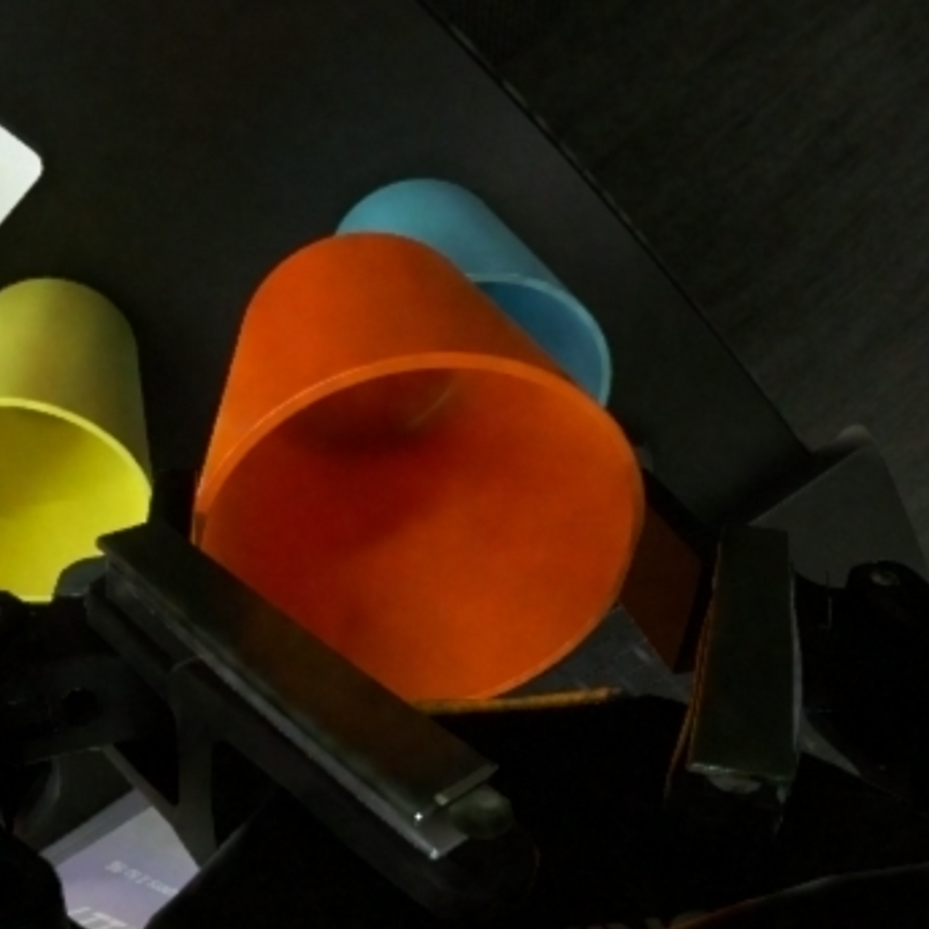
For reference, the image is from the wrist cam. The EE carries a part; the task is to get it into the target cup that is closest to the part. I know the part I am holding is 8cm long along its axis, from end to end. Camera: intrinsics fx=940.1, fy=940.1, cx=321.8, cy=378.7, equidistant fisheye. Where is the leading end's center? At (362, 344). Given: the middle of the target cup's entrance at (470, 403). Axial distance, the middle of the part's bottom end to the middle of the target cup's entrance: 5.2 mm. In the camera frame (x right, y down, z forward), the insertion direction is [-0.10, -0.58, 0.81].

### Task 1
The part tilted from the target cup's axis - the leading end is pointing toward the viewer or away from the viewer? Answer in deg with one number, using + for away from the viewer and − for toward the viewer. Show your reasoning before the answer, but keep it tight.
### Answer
Leading end at (362, 344)
50 mm back along its center line: (395, 462)
If it were straight, that would be at (396, 486)
The difference has a component of 22.3 px toward the viewer
At about 3.81 px/mm, that's 22.3 / 3.81 = 5.9 mm
Its tail end leans asin(5.9 / 50) = 7° that way, so its leading end points away from the viewer
Answer: 7
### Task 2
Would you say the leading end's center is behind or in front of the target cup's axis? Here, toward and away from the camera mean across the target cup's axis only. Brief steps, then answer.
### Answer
Leading end at (362, 344), target cup at (470, 403)
Gap along the axis ≈ 5.2 mm
Pushed straight in, it lands at (359, 332)
Its miss has a component of 101.3 px toward the viewer
Scale that way ≈ 3.19 px/mm
Offset = 101.3 / 3.19 = 31.8 mm
Answer: In front
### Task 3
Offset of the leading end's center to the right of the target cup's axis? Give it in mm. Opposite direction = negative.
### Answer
-21.3
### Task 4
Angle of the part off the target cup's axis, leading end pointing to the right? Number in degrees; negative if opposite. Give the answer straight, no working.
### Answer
-2
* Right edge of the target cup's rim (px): (603, 362)
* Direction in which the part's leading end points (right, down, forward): [-0.09, -0.48, 0.87]
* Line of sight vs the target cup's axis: 40°
